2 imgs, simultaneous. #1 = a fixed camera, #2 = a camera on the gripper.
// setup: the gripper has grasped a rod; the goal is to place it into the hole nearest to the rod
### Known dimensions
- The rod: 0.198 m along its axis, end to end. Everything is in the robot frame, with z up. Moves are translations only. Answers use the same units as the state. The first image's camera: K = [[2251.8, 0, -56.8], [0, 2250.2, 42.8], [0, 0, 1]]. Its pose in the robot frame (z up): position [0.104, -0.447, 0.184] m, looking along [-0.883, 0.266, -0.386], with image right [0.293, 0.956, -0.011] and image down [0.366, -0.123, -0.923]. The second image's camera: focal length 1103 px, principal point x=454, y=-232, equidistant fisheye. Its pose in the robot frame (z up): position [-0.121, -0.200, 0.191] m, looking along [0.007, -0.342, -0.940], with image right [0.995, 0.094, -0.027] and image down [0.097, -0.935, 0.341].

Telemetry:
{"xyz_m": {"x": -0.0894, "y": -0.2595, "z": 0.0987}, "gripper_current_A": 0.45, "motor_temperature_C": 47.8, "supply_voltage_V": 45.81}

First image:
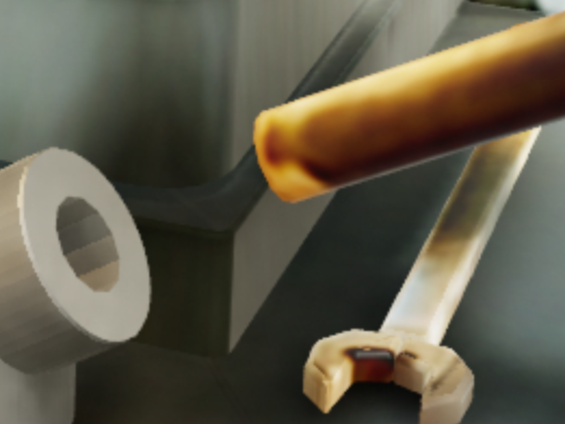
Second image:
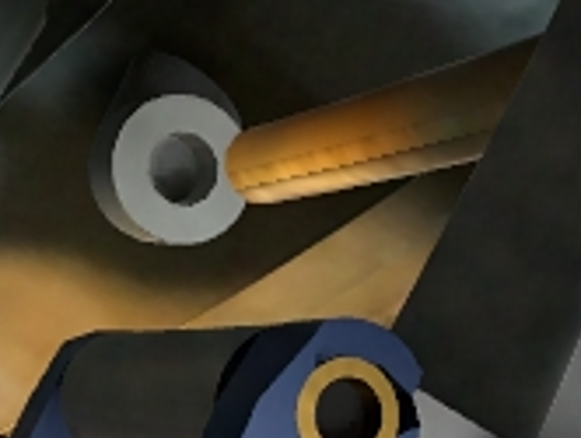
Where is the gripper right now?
{"x": -0.0894, "y": -0.2595, "z": 0.0987}

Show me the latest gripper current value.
0.45 A

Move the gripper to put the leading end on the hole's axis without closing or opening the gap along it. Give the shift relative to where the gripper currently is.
{"x": -0.0001, "y": 0.0004, "z": -0.0004}
